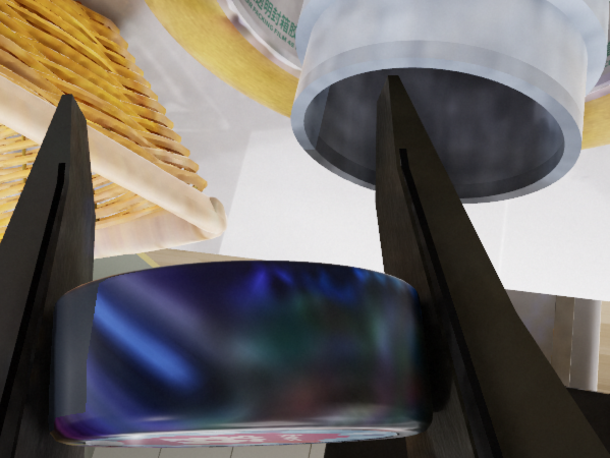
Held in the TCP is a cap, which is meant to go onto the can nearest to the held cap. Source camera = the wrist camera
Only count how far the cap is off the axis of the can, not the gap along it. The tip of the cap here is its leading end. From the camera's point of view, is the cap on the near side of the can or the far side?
The far side.

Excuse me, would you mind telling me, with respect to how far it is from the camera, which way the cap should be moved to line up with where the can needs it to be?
Nearer the camera

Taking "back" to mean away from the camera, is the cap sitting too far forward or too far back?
too far back

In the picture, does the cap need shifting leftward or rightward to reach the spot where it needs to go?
It needs shifting rightward.

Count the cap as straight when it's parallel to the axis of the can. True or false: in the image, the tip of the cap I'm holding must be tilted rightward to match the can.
True

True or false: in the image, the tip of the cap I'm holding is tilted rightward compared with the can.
False

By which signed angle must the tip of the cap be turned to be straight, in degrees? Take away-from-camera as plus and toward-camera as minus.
+3°

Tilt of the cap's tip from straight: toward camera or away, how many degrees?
Toward, 3°

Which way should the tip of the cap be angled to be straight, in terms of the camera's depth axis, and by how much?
Away from the camera, 3°
